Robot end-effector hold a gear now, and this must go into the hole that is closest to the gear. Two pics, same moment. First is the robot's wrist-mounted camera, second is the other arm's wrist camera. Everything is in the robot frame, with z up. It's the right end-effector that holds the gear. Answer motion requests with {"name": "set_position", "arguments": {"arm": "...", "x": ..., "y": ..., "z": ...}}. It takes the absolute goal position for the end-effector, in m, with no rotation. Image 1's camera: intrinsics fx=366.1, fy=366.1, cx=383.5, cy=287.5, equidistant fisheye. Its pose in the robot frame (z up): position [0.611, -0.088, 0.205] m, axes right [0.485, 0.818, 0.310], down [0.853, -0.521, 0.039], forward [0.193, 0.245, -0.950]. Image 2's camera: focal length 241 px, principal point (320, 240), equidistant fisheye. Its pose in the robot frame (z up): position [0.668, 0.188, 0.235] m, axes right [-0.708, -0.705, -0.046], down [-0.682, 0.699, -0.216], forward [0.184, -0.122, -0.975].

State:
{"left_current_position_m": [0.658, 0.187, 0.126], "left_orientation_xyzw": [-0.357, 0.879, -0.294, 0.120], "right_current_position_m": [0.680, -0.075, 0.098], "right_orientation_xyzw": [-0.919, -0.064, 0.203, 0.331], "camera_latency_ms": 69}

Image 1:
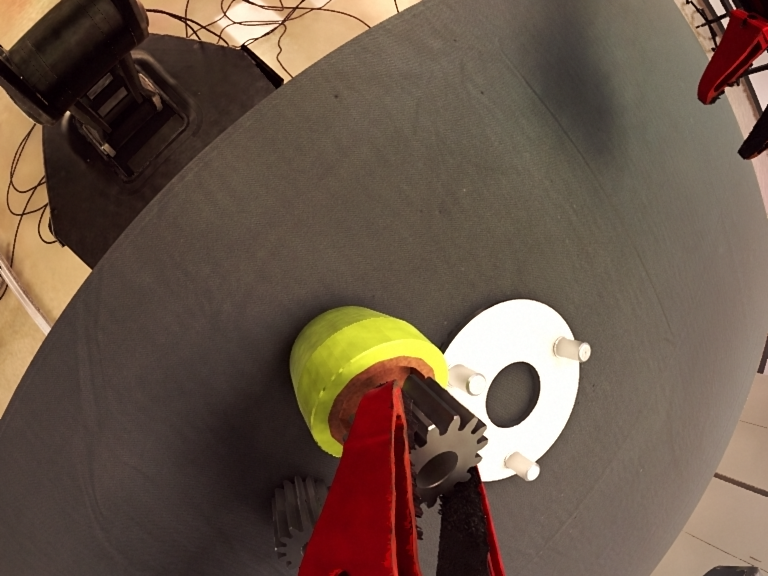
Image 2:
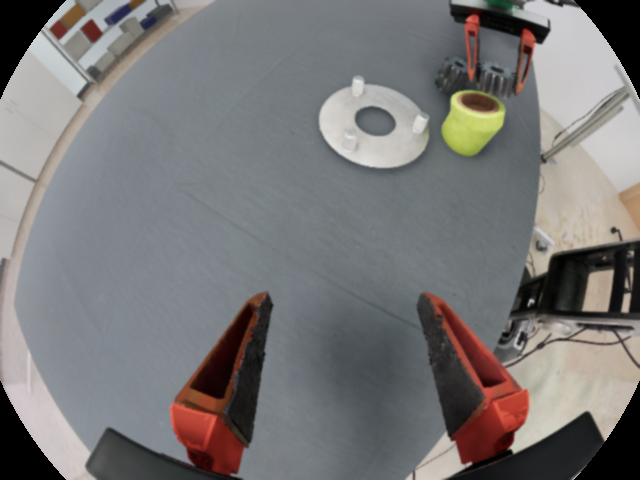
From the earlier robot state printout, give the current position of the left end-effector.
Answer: [0.658, 0.187, 0.126]
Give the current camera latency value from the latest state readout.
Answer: 69 ms
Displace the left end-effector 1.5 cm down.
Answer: {"name": "set_position", "arguments": {"arm": "left", "x": 0.658, "y": 0.187, "z": 0.111}}
